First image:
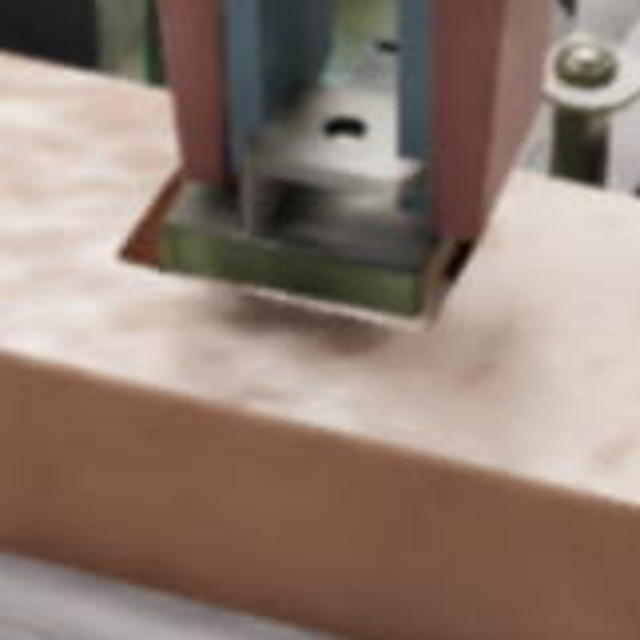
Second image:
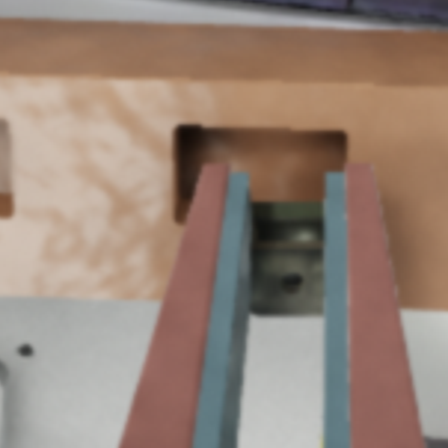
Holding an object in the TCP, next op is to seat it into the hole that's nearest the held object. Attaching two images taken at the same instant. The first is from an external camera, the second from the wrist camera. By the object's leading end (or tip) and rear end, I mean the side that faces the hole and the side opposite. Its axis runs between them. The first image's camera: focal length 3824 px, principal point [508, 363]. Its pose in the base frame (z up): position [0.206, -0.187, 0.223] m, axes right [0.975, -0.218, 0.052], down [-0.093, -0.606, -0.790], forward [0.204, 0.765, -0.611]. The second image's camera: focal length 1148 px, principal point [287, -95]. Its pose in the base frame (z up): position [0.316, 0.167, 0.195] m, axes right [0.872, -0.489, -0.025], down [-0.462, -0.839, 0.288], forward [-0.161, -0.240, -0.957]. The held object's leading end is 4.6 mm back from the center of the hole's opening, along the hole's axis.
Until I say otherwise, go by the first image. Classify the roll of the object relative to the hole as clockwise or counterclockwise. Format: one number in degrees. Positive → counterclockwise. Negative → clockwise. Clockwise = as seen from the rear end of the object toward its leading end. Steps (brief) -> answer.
Across its leading end, its midline runs from [183, 228] to [440, 278]
Matched to the hole, that would run from [186, 225] to [438, 282]
So it's rolled about 3° counterclockwise
So: 3
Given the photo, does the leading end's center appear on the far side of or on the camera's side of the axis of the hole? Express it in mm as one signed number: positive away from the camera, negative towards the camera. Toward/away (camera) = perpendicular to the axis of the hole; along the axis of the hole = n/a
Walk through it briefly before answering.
The first image: leading end at [311, 253], hole at [304, 238]
The second image: leading end at [278, 235], hole at [259, 178]
Let g be the gap along the axis, d the offset away from the first image's camera, and s the offset to the right in the first image
s ≈ 0.6 mm
In the first image it looks -1.3 mm out along the axis: 0.81 g + 0.59 d = -1.3
In the second image it looks 9.0 mm out along the axis: 0.5 g - 0.79 d - 0.34 s = 9.0
Solving: g = 4.7 mm, d = -8.7 mm
So: -8.7
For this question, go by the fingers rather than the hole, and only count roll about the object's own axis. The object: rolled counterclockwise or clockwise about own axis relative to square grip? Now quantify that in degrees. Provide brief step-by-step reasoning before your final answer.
Across its leading end, its midline runs from [183, 228] to [440, 278]
Square in the fingers, that would run from [184, 227] to [439, 279]
So it's rolled about 1° counterclockwise
So: 1 degree counterclockwise
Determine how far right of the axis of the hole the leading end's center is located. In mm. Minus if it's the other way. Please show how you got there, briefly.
Leading end at [311, 253], hole at [304, 238]
Gap along the axis ≈ 4.6 mm
Pushed straight in, it lands at [310, 296]
Its miss has a component of 6.6 px right
Scale that way ≈ 11.36 px/mm
Offset = 6.6 / 11.36 = 0.6 mm
So: 0.6
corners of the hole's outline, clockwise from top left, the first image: [191, 147], [493, 217], [425, 334], [111, 259]
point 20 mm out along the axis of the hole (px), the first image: [309, 50]
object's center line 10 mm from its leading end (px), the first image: [312, 158]
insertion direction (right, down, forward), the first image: [-0.05, 0.79, 0.61]
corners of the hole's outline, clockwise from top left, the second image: [172, 125], [348, 130], [343, 230], [173, 224]
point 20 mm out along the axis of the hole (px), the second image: [253, 246]
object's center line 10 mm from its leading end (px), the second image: [275, 270]
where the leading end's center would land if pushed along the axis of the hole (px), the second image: [278, 220]
